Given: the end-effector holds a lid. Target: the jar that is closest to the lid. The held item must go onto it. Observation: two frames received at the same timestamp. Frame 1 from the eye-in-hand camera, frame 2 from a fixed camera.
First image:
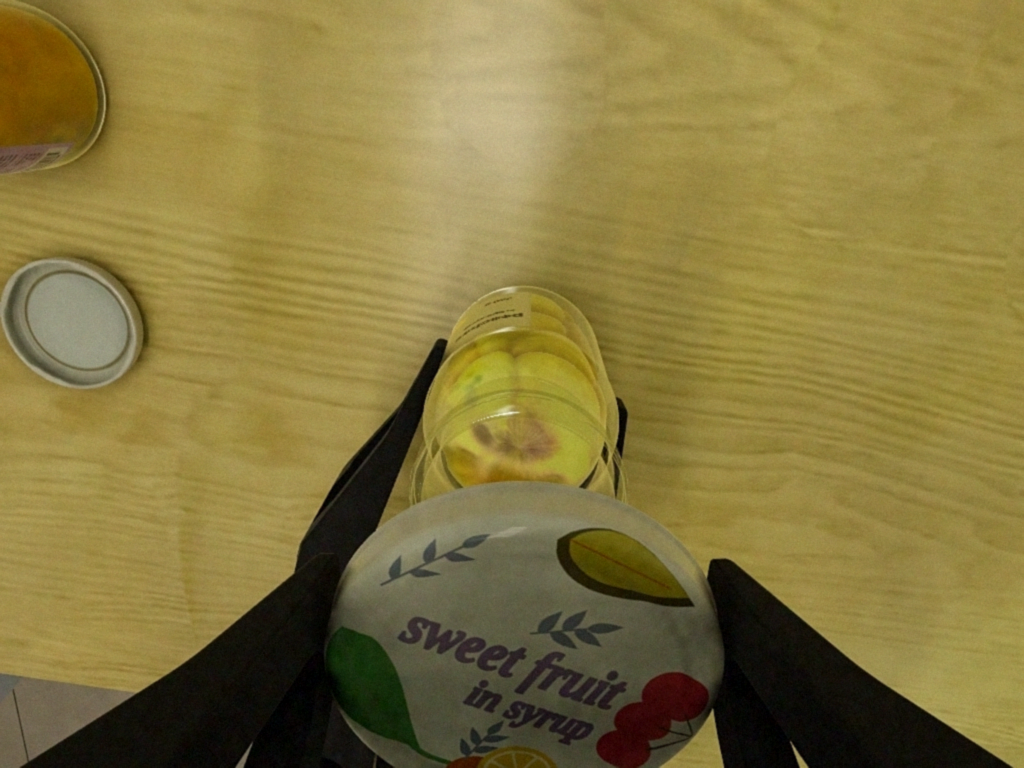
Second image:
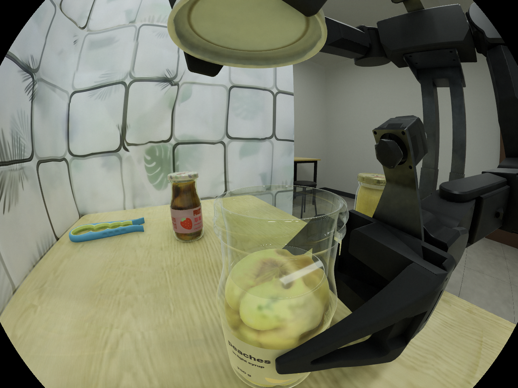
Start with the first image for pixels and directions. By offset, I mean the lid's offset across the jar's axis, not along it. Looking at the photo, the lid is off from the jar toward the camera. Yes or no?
Yes
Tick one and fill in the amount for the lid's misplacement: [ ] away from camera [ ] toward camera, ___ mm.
Toward camera, 15 mm
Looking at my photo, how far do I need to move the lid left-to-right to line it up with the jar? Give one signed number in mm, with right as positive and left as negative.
-1 mm
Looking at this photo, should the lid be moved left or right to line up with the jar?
It should be moved left.
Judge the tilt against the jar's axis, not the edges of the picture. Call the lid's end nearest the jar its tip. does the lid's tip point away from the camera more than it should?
no
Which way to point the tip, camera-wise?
Away from the camera.
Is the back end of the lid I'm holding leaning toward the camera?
No.
